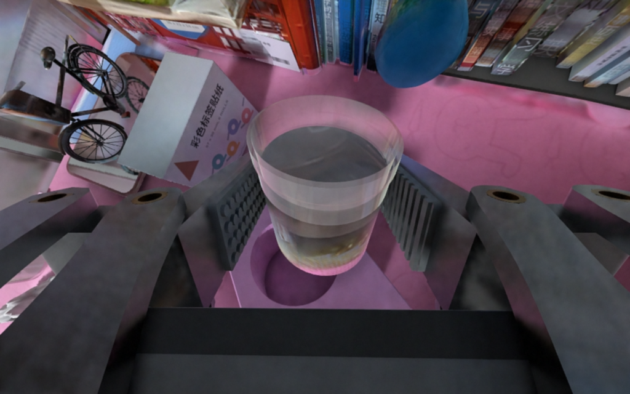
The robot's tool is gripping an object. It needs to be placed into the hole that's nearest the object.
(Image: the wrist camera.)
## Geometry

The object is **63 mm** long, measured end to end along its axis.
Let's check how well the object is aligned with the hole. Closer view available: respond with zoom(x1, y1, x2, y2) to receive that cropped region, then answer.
zoom(180, 70, 450, 340)
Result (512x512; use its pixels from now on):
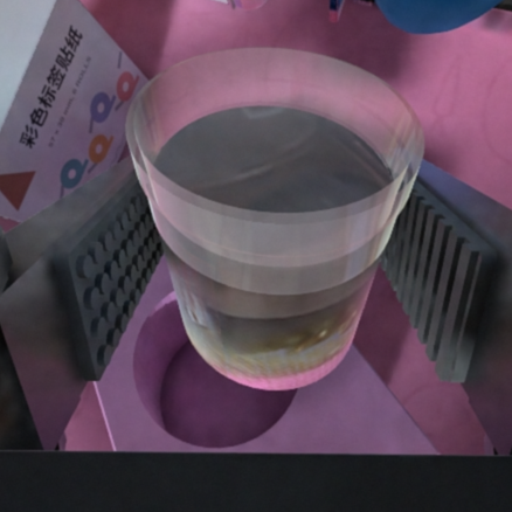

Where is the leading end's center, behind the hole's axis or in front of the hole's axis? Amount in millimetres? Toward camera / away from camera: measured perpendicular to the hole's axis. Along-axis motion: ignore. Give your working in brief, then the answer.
Leading end at (267, 301), hole at (216, 350)
Gap along the axis ≈ 15.9 mm
Pushed straight in, it lands at (269, 327)
Its miss has a component of 12.3 px away from the viewer
Scale that way ≈ 2.82 px/mm
Offset = 12.3 / 2.82 = 4.4 mm
=> Behind, 4.4 mm

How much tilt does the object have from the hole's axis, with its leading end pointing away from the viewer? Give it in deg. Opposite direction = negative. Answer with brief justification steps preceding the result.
Leading end at (267, 301)
50 mm back along its center line: (269, 167)
If it were straight, that would be at (256, 171)
The difference has a component of 1.5 px away from the viewer
At about 3.18 px/mm, that's 1.5 / 3.18 = 0.5 mm
Its rear end leans asin(0.5 / 50) = 1° that way, so its leading end points toward the viewer
=> -1

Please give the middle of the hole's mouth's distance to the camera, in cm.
13.5 cm
